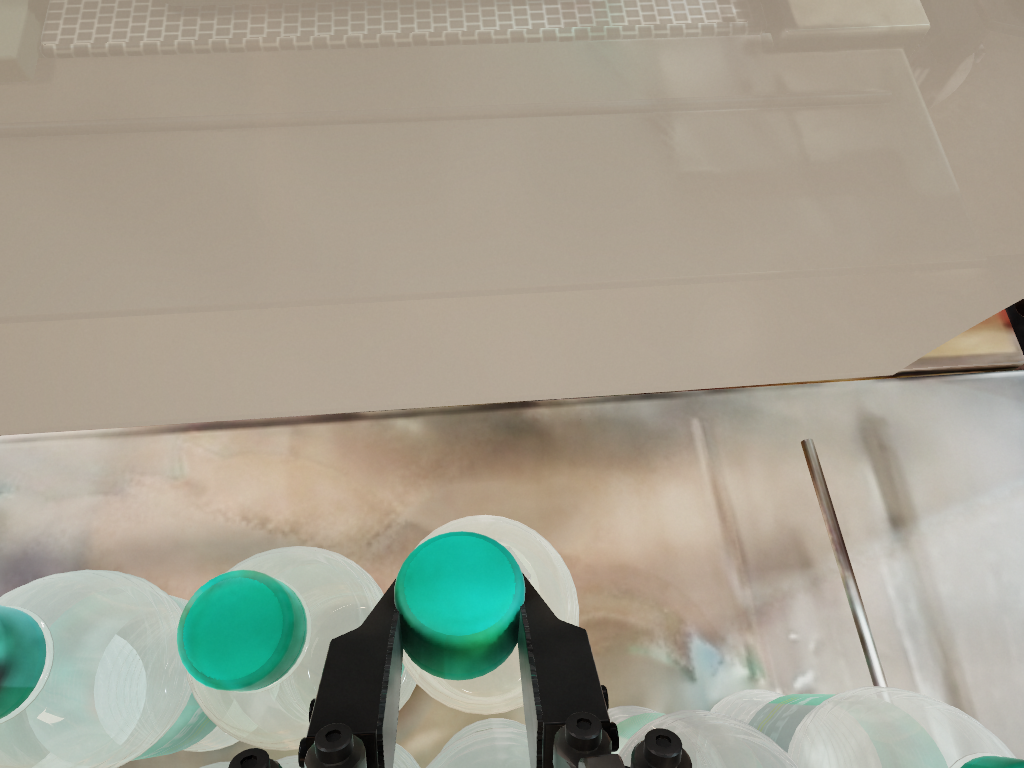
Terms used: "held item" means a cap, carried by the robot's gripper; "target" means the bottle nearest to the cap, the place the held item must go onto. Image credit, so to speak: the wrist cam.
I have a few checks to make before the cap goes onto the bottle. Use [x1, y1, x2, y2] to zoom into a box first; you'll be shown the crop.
[290, 458, 600, 768]
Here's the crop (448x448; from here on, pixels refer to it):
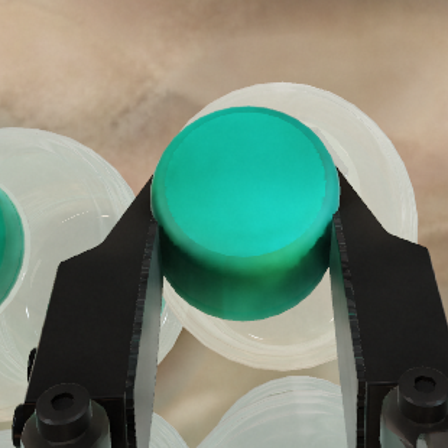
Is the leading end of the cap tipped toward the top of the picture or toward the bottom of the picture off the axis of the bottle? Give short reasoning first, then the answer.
Leading end at (245, 233)
10 mm back along its center line: (245, 204)
If it were straight, that would be at (244, 227)
The difference has a component of 23.5 px toward the top of the picture
At about 6.33 px/mm, that's 23.5 / 6.33 = 3.7 mm
Its top leans asin(3.7 / 10) = 22° that way, so its leading end points toward the bottom of the picture
Answer: Down
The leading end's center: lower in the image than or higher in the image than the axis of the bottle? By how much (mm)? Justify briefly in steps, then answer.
Leading end at (245, 233), bottle at (283, 185)
Gap along the axis ≈ 16.0 mm
Pushed straight on, it lands at (248, 241)
Its miss has a component of 55.8 px toward the bottom of the picture
Scale that way ≈ 5.52 px/mm
Offset = 55.8 / 5.52 = 10.1 mm
Answer: 10.1 mm lower
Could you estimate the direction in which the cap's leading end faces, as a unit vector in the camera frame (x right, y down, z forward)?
[-0.05, 0.71, 0.71]
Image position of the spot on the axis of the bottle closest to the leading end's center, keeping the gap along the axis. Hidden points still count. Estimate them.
(284, 173)
